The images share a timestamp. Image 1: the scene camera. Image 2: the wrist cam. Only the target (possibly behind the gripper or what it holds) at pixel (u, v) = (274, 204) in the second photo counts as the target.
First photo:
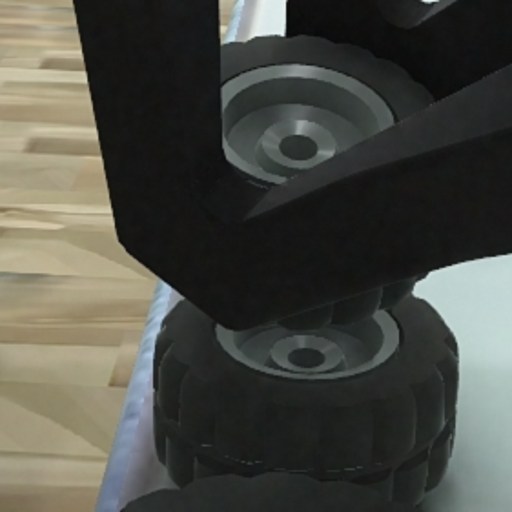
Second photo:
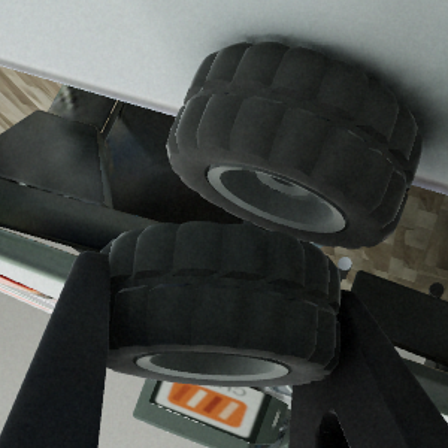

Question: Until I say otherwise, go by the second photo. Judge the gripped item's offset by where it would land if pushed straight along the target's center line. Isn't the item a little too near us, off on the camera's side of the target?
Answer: No
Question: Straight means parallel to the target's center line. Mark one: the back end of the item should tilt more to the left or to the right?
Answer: left
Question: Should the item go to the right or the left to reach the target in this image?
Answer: The right
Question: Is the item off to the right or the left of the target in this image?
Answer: The left
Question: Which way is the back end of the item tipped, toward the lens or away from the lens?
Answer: Toward the lens
